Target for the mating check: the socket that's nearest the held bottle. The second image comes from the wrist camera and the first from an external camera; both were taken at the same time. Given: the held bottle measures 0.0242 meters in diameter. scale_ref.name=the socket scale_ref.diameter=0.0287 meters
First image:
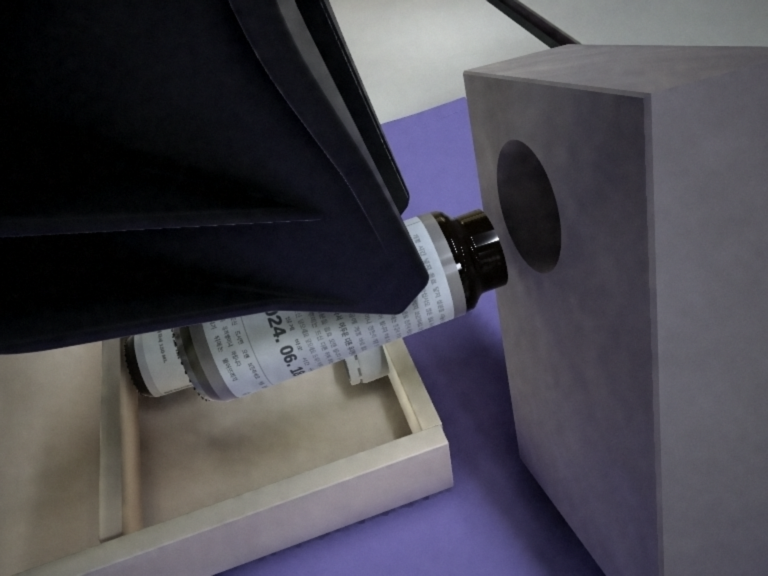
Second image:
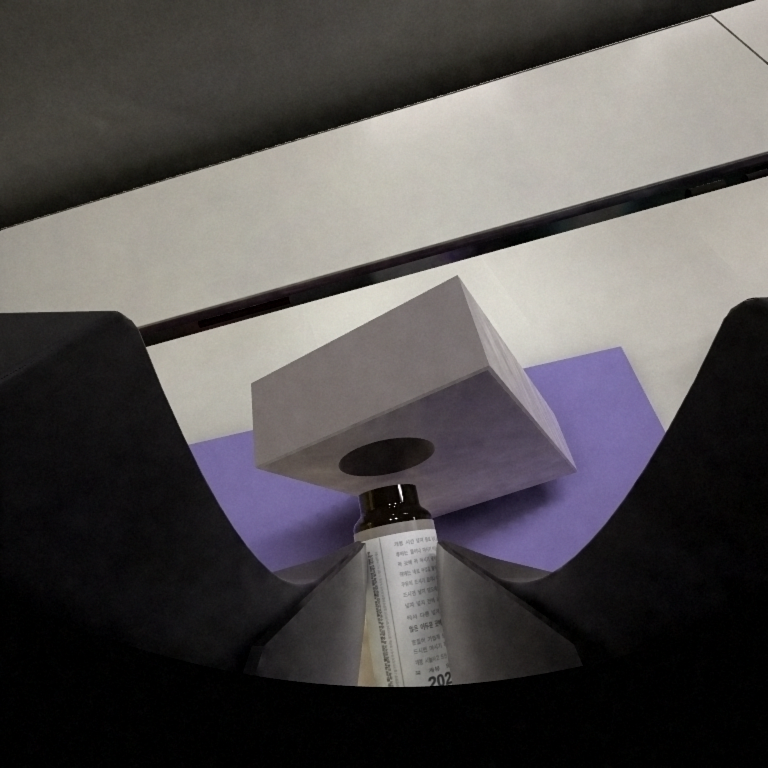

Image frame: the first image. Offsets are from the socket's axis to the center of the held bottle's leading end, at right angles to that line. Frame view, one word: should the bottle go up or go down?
up

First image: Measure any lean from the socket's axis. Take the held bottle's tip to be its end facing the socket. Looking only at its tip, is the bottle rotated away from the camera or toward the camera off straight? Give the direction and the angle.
Toward the camera, 5°

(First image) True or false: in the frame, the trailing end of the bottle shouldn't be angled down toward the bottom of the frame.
True

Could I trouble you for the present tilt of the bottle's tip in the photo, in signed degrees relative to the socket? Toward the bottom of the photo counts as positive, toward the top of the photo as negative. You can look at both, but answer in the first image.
-3°

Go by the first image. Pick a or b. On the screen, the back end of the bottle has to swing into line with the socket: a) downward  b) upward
b

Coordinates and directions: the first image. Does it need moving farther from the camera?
No.

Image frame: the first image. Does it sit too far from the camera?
Yes.

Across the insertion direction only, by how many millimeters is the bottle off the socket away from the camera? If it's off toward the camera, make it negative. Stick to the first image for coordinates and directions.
+10.0 mm
